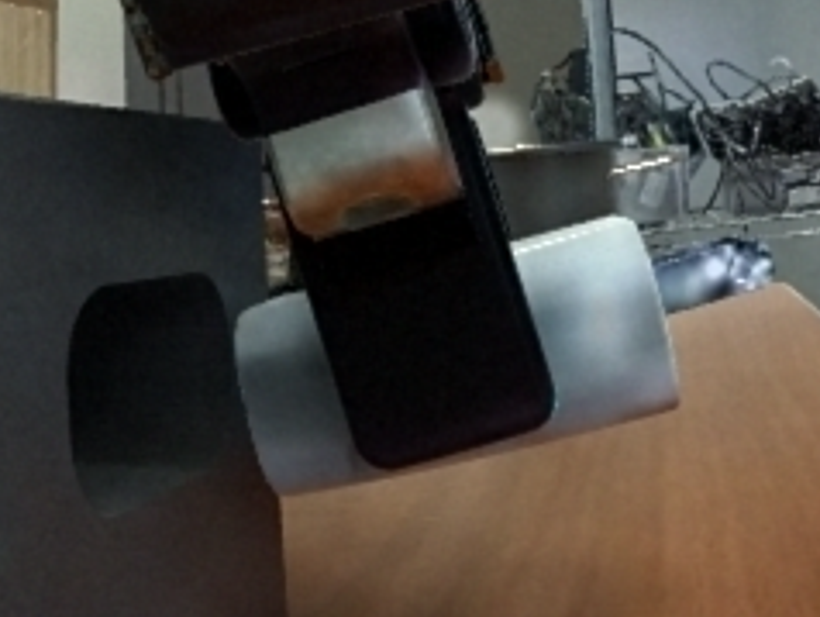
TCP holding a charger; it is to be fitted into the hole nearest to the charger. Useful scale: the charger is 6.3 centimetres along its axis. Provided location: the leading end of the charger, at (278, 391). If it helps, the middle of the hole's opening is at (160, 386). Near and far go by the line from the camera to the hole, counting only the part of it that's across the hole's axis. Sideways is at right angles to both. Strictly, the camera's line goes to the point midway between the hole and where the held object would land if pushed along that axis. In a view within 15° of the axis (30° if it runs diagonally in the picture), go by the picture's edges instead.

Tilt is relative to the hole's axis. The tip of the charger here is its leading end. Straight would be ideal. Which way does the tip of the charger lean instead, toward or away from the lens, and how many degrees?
Toward the lens, 8°
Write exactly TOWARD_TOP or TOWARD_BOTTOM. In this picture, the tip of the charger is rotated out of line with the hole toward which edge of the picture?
TOWARD_BOTTOM
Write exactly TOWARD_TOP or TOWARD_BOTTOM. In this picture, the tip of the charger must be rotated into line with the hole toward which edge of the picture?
TOWARD_TOP
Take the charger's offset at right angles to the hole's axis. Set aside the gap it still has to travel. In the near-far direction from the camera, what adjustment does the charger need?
Move it nearer the camera.
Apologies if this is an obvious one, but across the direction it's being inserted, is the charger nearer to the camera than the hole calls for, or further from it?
further
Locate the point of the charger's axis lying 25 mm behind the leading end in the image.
(472, 350)
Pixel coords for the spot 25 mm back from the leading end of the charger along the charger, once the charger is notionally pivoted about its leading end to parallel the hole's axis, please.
(473, 390)
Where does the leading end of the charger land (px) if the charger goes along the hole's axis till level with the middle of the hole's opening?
(245, 391)
